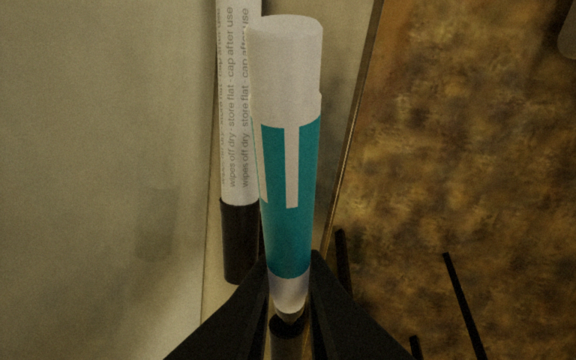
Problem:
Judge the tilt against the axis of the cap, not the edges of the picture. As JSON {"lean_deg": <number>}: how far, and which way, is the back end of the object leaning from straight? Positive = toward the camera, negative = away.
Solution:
{"lean_deg": 24}

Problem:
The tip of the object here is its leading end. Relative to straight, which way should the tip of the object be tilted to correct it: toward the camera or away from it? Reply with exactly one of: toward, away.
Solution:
toward

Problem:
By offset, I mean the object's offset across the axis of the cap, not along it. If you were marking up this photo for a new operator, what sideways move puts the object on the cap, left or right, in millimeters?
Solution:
Left, 1.5 mm
